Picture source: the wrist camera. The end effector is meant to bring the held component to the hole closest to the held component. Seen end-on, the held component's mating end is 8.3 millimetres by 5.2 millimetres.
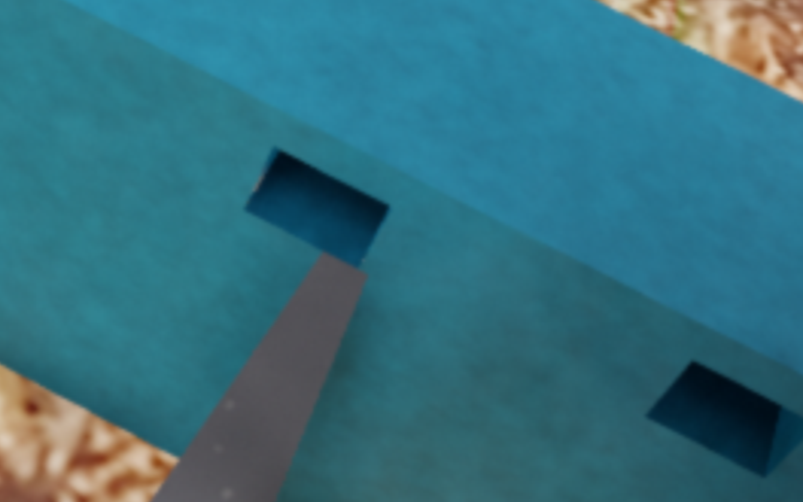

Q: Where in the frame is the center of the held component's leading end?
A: x=335, y=282
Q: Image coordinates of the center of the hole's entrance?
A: x=316, y=208
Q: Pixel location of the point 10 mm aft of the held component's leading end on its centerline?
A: x=288, y=369
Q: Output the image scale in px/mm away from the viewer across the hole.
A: 9.1
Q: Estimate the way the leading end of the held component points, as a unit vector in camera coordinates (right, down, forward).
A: [0.45, -0.71, 0.55]
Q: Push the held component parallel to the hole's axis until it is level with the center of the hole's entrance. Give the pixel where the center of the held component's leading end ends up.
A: x=362, y=230
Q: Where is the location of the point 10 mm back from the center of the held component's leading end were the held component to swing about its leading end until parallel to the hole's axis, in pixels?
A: x=293, y=363
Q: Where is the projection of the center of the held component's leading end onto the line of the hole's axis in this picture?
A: x=288, y=260
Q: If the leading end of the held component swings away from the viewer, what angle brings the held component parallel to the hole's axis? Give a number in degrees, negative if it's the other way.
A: 5
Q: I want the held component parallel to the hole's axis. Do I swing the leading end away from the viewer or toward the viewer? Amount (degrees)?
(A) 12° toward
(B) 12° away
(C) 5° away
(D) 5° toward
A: C
